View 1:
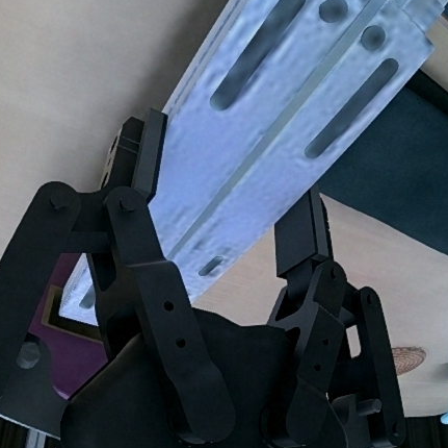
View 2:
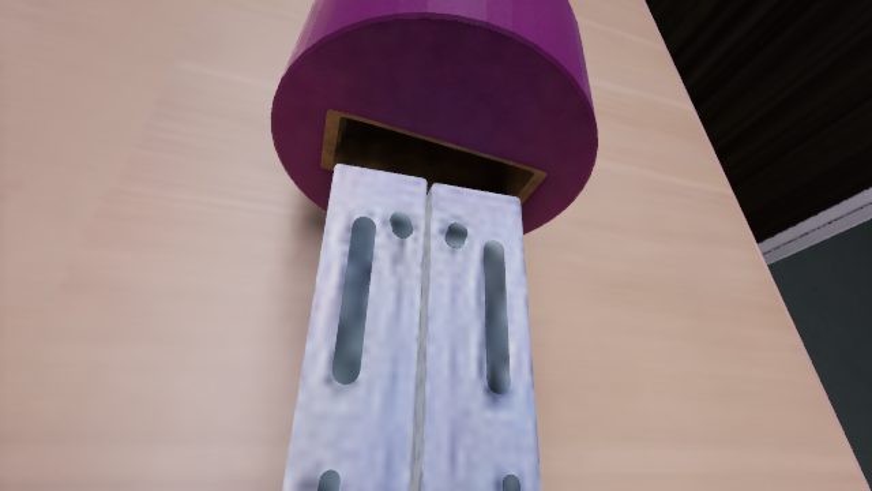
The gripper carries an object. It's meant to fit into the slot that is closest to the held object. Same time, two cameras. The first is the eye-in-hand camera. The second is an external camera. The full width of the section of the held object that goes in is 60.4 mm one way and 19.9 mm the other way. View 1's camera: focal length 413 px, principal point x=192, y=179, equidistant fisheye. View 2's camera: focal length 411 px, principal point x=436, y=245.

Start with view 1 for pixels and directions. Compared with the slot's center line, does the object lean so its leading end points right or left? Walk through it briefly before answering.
Leading end at x=107, y=315
50 mm back along its center line: x=137, y=277
If it were straight, that would be at x=143, y=285
The difference has a component of 6.4 px left
At about 1.78 px/mm, that's 6.4 / 1.78 = 3.6 mm
Its rear end leans asin(3.6 / 50) = 4° that way, so its leading end points right
Answer: right

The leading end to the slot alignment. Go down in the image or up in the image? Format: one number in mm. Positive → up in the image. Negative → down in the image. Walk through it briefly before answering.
Leading end at x=107, y=315, slot at x=100, y=322
Gap along the axis ≈ 9.9 mm
Pushed straight in, it lands at x=101, y=319
Its miss has a component of 2.6 px up in the image
Scale that way ≈ 1.44 px/mm
Offset = 2.6 / 1.44 = 1.8 mm
Answer: -1.8

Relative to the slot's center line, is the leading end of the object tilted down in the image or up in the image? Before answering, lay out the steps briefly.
Leading end at x=107, y=315
50 mm back along its center line: x=137, y=277
If it were straight, that would be at x=143, y=285
The difference has a component of 6.4 px up in the image
At about 1.68 px/mm, that's 6.4 / 1.68 = 3.8 mm
Its rear end leans asin(3.8 / 50) = 4° that way, so its leading end points down in the image
Answer: down

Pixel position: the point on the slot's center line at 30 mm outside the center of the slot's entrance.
x=119, y=306

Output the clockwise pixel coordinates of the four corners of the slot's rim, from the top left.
x=56, y=288, x=147, y=319, x=144, y=353, x=47, y=324

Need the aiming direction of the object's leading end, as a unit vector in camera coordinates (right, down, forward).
[-0.47, 0.64, 0.60]

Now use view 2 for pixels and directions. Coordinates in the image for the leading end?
x=425, y=195

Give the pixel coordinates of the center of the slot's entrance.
x=432, y=170

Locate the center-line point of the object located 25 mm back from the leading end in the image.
x=422, y=264

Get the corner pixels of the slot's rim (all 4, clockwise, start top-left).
x=340, y=115, x=536, y=172, x=503, y=212, x=332, y=167

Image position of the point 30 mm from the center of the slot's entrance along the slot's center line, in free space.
x=424, y=244

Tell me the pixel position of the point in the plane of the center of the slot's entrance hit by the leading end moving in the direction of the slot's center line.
x=428, y=172
